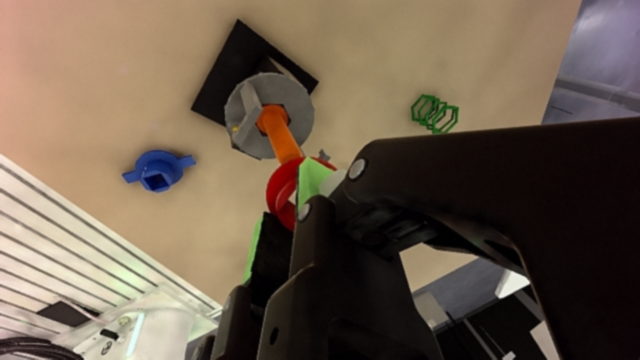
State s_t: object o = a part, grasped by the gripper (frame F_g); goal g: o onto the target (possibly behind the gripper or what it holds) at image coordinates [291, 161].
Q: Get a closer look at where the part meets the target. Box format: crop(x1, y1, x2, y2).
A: crop(250, 140, 370, 260)
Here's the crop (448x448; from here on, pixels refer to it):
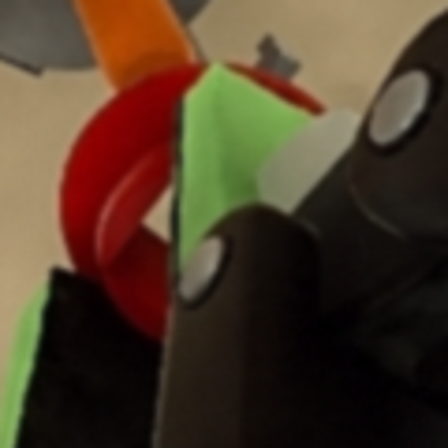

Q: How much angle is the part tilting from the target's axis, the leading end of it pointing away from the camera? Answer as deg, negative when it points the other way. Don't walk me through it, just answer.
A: +28

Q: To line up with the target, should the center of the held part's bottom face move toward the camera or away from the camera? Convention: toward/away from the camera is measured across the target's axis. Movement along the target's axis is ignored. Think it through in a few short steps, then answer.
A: Leading end at [218, 213], target at [156, 80]
Gap along the axis ≈ 26.6 mm
Pushed straight on, it lands at [166, 103]
Its miss has a component of 25.4 px away from the camera
Scale that way ≈ 5.53 px/mm
Offset = 25.4 / 5.53 = 4.6 mm
So: Toward
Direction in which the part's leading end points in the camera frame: [0.15, -0.30, 0.94]
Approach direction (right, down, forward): [-0.33, -0.57, 0.76]
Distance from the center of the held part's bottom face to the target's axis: 4.6 mm
